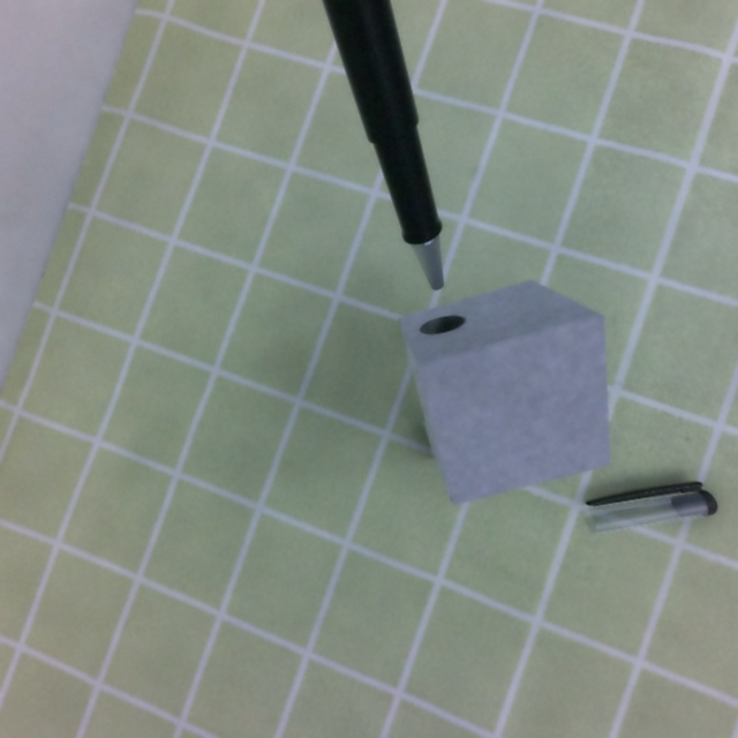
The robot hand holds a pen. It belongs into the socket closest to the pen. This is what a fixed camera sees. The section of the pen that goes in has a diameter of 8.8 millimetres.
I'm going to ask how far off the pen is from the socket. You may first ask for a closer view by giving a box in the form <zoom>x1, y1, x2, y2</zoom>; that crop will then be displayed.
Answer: <zoom>340, 110, 590, 360</zoom>
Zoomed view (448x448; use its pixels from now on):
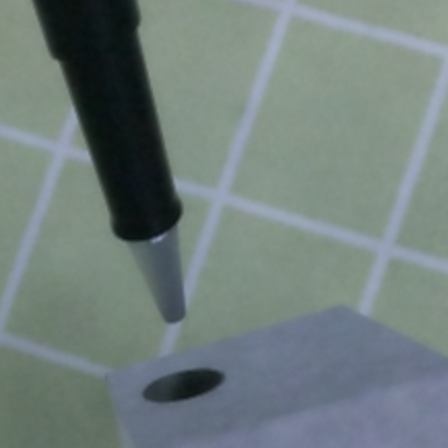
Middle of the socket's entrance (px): (183, 385)
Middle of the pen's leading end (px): (175, 316)
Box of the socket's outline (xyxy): [145, 369, 221, 401]
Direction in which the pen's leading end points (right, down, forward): [0.34, 0.60, 0.72]
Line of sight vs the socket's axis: 69°
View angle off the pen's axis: 50°
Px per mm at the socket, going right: 7.5
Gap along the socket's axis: 8.8 mm
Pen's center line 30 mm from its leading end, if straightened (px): (122, 71)
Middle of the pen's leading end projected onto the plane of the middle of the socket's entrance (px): (188, 377)
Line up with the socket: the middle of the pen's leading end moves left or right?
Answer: Left
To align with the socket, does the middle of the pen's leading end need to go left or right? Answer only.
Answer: Left
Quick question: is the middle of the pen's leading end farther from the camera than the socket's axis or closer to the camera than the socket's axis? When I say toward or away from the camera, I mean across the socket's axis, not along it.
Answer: Farther
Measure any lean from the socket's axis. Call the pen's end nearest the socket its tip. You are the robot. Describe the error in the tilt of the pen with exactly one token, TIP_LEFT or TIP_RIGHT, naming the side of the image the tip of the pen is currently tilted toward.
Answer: TIP_RIGHT
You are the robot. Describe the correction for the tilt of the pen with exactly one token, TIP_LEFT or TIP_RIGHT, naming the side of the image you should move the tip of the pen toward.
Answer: TIP_LEFT
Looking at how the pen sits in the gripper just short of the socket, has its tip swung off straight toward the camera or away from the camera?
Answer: Its tip has swung 24° away from the camera.
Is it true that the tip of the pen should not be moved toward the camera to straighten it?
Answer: No
